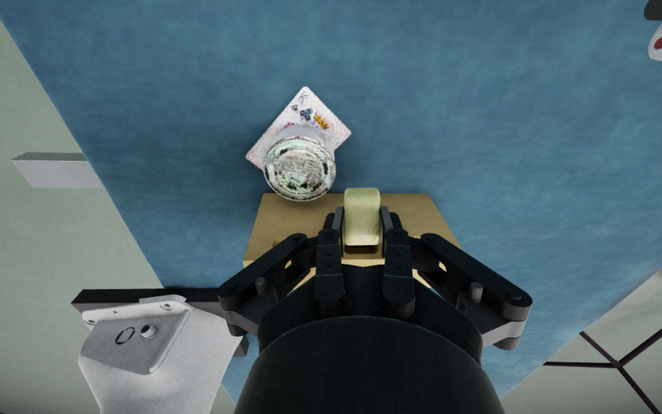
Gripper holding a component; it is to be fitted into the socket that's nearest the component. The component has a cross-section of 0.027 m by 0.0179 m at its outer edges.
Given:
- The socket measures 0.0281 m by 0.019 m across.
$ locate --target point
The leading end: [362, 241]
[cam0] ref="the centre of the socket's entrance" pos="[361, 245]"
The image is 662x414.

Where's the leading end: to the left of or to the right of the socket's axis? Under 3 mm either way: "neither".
neither

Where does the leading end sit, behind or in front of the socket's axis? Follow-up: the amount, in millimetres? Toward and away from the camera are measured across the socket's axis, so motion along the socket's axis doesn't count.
behind, 0.1 mm

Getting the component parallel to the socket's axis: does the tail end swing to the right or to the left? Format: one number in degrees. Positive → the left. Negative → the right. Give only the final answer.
-8

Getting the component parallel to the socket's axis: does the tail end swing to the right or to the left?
right

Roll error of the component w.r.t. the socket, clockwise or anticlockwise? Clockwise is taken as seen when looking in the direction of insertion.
clockwise

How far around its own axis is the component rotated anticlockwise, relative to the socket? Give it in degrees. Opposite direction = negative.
-7

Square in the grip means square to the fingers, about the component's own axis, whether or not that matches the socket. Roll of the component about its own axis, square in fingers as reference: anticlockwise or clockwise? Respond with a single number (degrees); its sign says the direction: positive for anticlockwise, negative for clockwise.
1

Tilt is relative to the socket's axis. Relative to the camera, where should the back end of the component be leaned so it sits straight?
Toward the camera

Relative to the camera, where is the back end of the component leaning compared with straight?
Away from the camera

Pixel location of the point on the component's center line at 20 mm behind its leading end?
[361, 218]

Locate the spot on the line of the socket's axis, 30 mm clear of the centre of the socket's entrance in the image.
[365, 216]

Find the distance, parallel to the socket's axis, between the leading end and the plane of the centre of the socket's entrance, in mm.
3.7 mm

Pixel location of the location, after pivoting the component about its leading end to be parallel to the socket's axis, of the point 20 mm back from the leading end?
[364, 222]

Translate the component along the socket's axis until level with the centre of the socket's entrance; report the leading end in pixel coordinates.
[361, 245]
